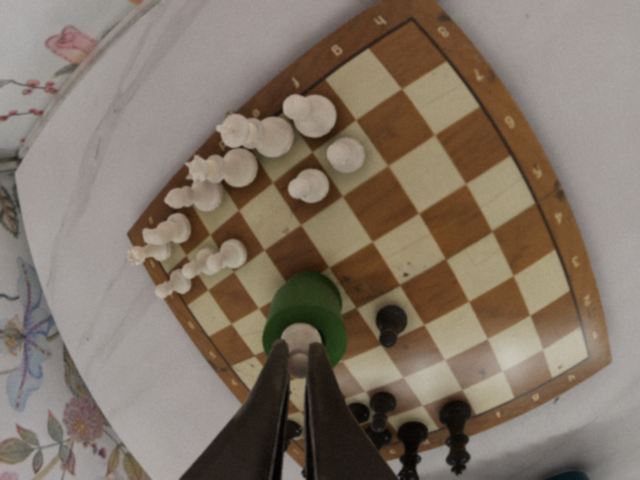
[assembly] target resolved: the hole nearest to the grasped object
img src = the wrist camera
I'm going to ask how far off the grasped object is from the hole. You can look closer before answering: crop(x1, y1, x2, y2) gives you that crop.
crop(250, 290, 350, 390)
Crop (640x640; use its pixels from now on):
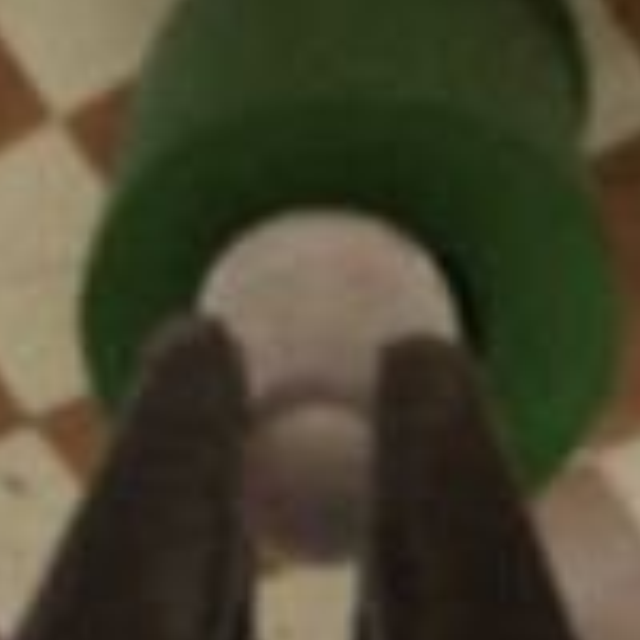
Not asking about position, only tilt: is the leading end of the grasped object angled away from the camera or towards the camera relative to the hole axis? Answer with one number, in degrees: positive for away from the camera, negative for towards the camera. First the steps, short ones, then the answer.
If it were straight, the grasped object would be seen about 30° from end-on
It's seen about 26° from end-on
Its back end leans 30 - 26 = 4° towards the camera, so its leading end points away from the camera
Answer: 4
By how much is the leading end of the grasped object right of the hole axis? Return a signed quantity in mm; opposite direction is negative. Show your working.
Leading end at x=326, y=326, hole at x=351, y=342
Gap along the axis ≈ 1.0 mm
Pushed straight in, it lands at x=326, y=318
Its miss has a component of 24.8 px left
Scale that way ≈ 16.33 px/mm
Offset = 24.8 / 16.33 = 1.5 mm
Answer: -1.5
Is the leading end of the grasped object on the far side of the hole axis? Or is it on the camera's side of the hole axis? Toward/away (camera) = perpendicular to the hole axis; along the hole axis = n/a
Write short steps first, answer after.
Leading end at x=326, y=326, hole at x=351, y=342
Gap along the axis ≈ 1.0 mm
Pushed straight in, it lands at x=326, y=318
Its miss has a component of 24.0 px towards the camera
Scale that way ≈ 13.93 px/mm
Offset = 24.0 / 13.93 = 1.7 mm
Answer: camera's side
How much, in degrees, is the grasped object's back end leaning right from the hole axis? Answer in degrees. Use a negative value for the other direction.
-1
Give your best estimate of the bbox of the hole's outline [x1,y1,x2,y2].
[217, 225, 485, 452]
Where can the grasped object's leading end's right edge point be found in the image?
x=456, y=328
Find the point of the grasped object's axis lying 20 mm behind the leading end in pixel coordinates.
x=318, y=492
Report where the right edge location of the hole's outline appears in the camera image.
x=486, y=344
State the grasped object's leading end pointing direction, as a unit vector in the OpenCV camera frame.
[-0.04, -0.12, 0.99]
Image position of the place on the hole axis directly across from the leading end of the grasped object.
x=351, y=350
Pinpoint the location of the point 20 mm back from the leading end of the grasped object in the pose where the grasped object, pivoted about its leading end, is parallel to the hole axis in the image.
x=321, y=512
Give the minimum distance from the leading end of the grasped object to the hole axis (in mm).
2.3 mm
